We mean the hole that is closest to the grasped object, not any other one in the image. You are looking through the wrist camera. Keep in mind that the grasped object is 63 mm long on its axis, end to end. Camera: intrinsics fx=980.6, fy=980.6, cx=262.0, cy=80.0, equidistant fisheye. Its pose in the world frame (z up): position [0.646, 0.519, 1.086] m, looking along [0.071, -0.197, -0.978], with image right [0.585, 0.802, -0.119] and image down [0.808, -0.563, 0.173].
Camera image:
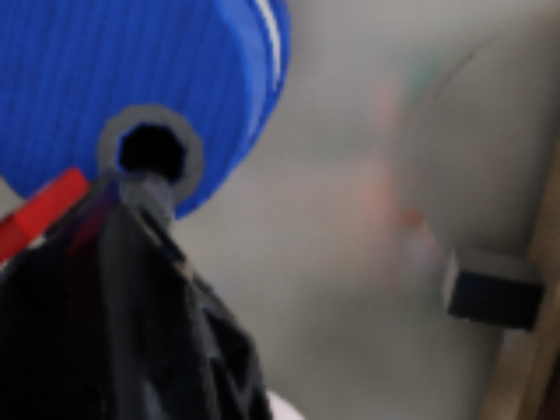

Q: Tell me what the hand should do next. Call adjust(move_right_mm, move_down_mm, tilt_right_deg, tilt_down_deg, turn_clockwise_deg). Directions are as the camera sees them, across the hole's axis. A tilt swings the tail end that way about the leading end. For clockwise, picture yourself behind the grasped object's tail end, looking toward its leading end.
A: adjust(0.3, -7.1, 1, 0, 0)
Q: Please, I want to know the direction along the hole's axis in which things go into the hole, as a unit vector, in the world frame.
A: [0.00, 0.00, -1.00]
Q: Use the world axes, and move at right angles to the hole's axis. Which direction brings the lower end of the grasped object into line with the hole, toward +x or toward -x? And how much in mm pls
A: -x, 6 mm
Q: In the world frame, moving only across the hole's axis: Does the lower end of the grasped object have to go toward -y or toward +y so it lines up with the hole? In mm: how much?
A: +y, 4 mm
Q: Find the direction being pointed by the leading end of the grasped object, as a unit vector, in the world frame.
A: [0.01, 0.01, -1.00]
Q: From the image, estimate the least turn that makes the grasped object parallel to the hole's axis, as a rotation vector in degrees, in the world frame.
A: [0, 1, 0]
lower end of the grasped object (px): (148, 193)
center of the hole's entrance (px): (149, 158)
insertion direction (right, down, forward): [0.12, -0.17, 0.98]
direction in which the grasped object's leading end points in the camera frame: [0.13, -0.17, 0.98]
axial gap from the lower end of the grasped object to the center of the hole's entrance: 1 mm
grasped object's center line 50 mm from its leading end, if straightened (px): (73, 284)
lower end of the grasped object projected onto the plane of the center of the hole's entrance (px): (149, 191)
